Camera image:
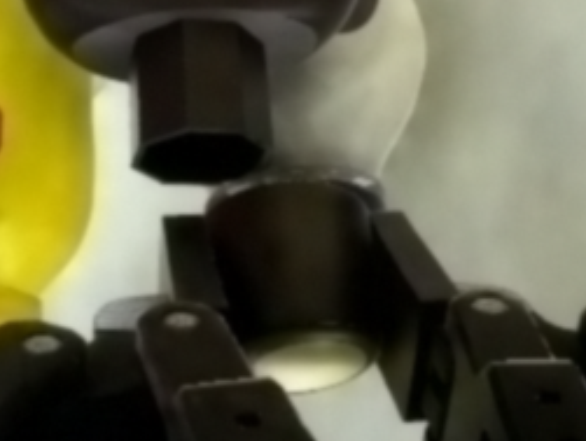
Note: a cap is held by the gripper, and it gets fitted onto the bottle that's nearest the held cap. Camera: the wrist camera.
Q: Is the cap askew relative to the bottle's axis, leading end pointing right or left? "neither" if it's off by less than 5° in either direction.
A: neither

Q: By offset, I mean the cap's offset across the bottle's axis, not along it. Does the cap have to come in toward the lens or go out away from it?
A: in

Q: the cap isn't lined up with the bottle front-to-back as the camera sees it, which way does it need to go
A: forward, toward the camera

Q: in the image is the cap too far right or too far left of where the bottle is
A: too far right

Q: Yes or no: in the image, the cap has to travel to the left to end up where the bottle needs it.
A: Yes

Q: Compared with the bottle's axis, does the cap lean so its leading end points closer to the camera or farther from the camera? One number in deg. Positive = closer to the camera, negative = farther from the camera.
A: -13

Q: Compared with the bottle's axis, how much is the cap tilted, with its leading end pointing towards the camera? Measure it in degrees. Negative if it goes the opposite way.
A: -13
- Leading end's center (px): (281, 231)
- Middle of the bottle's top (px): (201, 158)
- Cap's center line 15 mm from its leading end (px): (291, 305)
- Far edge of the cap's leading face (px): (282, 276)
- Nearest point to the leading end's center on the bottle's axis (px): (205, 230)
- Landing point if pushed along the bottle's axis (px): (276, 161)
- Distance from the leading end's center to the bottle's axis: 14 mm
